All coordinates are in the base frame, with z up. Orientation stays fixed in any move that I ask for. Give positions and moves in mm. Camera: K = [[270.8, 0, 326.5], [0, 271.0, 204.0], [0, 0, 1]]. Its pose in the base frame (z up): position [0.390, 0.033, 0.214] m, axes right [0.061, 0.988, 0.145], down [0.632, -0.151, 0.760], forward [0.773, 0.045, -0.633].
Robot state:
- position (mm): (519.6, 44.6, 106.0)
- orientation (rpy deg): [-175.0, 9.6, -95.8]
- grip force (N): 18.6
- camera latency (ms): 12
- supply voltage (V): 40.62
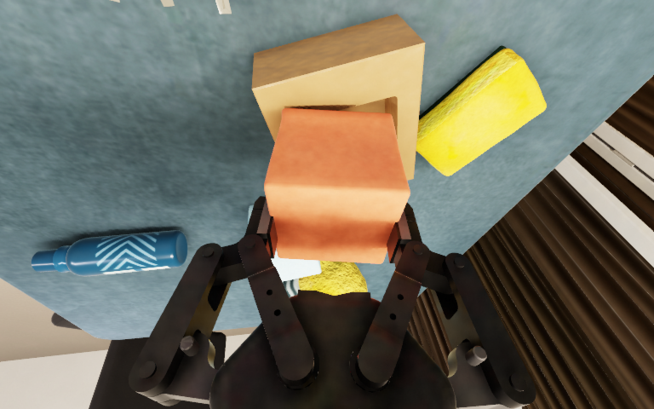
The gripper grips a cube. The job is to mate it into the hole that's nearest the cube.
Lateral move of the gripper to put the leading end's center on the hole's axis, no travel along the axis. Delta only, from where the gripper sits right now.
(7.1, 13.4, 0.0)
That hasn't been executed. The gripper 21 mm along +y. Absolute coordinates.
(519.6, 65.6, 106.0)
